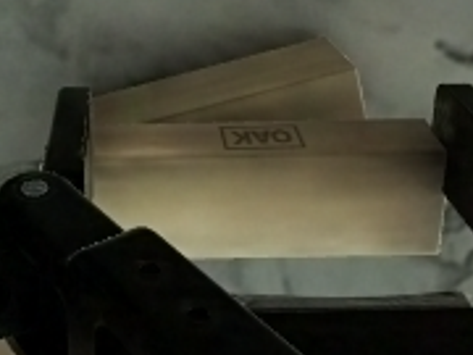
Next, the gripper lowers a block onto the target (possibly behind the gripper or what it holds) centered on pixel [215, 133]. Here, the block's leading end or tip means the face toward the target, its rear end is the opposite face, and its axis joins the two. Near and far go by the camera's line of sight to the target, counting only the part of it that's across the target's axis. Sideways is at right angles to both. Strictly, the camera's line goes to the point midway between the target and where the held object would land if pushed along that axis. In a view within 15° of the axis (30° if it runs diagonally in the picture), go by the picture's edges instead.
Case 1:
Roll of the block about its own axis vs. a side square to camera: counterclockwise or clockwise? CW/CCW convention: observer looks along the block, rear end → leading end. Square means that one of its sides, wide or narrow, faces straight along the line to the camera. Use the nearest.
clockwise
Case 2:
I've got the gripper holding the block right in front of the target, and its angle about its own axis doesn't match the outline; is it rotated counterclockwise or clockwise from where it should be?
It's rotated 13° clockwise from where it should be.
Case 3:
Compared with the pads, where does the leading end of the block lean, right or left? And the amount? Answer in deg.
0°
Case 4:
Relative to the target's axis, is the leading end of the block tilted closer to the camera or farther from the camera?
closer
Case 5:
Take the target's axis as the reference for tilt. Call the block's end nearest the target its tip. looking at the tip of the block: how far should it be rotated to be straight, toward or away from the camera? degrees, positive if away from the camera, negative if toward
+3°
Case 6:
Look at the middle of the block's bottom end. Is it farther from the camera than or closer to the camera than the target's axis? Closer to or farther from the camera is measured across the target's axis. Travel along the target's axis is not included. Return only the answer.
farther
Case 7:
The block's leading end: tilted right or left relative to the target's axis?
right
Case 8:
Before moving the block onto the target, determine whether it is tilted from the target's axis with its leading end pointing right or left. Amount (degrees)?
5° right
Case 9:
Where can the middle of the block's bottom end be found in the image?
(253, 170)
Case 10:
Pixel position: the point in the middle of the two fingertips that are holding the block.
(254, 108)
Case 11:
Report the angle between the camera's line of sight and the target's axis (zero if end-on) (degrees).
26
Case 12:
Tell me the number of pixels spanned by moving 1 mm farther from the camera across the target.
3.8
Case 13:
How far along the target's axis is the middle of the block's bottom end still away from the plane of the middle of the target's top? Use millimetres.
14.9 mm
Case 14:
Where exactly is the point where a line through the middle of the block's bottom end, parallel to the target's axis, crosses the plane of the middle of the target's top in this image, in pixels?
(239, 141)
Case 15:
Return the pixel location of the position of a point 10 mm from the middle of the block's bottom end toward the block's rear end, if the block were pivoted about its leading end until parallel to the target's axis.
(263, 192)
